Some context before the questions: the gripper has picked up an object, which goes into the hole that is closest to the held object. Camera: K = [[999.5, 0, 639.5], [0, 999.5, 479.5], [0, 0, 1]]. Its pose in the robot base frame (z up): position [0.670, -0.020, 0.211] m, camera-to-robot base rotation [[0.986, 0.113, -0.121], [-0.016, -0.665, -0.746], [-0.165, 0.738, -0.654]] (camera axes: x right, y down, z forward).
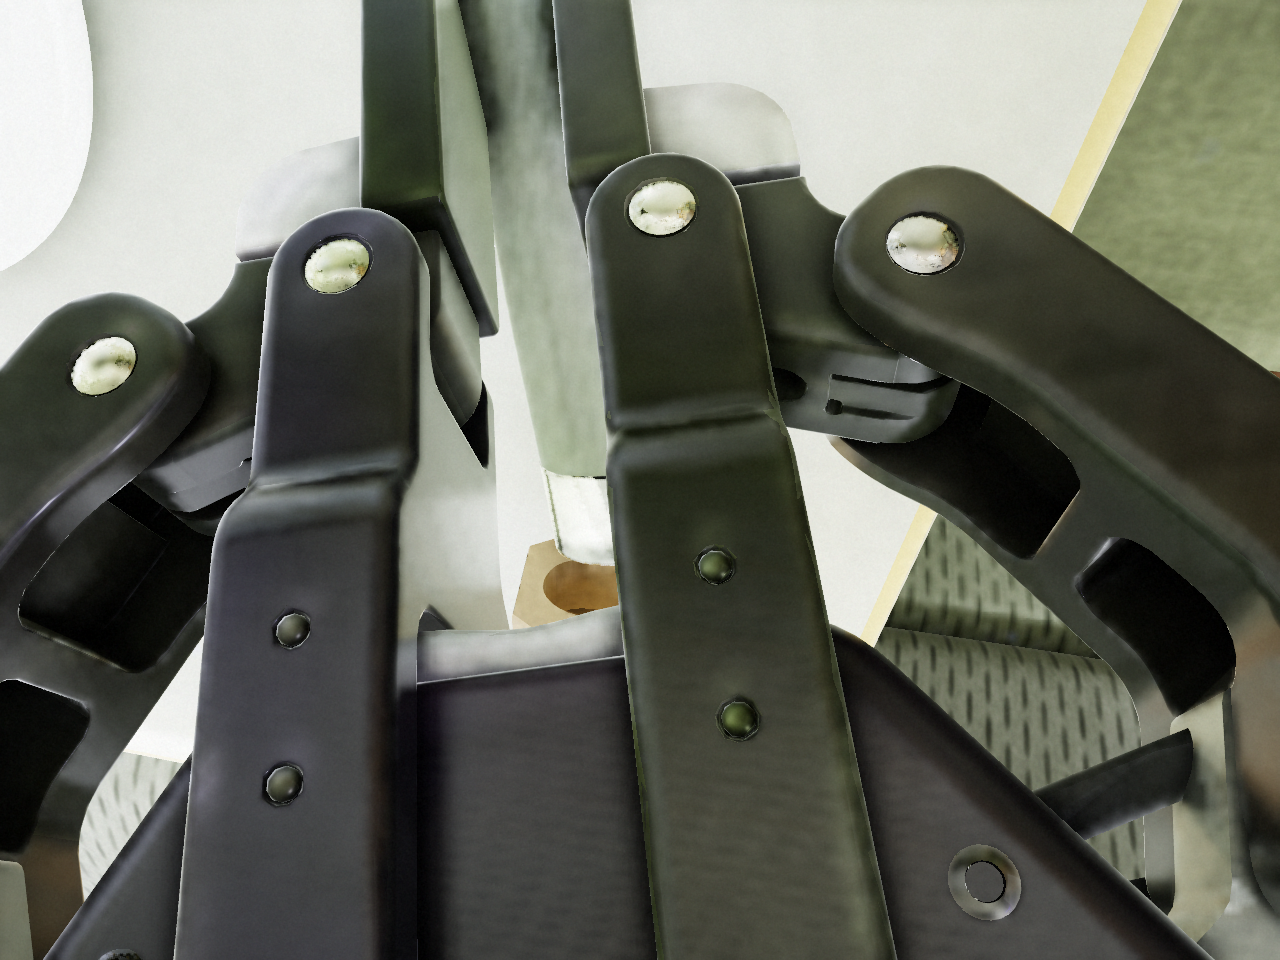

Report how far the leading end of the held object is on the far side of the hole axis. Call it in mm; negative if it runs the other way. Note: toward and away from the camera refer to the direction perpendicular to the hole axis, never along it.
-3.4
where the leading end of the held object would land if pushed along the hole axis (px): x=606, y=606
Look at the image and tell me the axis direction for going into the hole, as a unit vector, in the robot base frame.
[-0.07, -1.00, 0.00]
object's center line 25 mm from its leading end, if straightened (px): x=615, y=435
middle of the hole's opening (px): x=594, y=588
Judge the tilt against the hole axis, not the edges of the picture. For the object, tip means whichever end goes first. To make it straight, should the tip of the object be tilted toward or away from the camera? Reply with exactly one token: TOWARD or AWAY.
AWAY
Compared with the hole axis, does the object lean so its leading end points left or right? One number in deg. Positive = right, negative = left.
10
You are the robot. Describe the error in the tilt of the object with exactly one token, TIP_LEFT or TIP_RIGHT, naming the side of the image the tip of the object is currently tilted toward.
TIP_RIGHT
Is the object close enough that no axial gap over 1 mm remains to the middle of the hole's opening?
no
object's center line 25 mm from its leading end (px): x=584, y=408
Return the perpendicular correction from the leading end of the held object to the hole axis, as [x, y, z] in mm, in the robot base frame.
[-2.6, 0.2, -3.0]
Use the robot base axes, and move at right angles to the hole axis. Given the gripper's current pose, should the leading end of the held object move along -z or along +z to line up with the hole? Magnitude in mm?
-z, 3.0 mm
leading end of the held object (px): x=609, y=549
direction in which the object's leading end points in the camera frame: [0.12, 0.81, 0.57]
